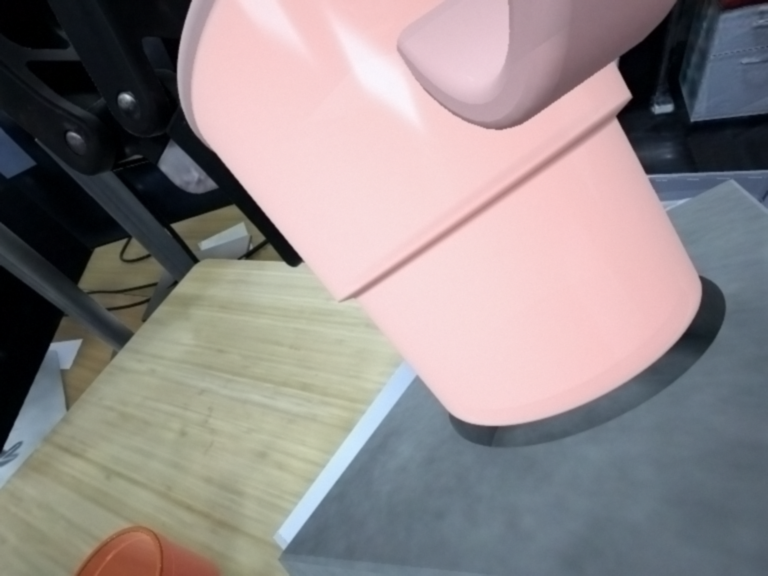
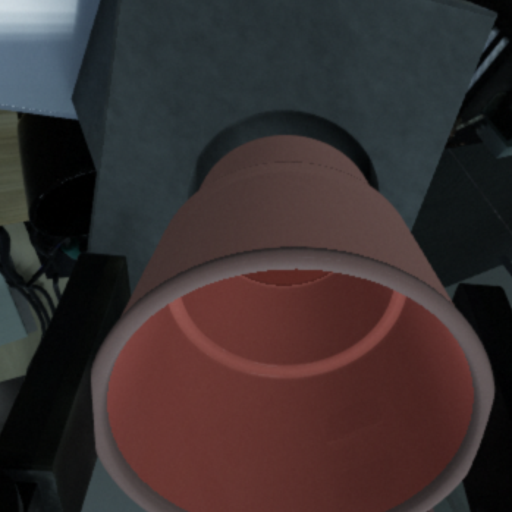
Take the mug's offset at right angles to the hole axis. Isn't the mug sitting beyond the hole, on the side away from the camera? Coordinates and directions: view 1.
No
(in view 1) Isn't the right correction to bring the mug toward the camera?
No
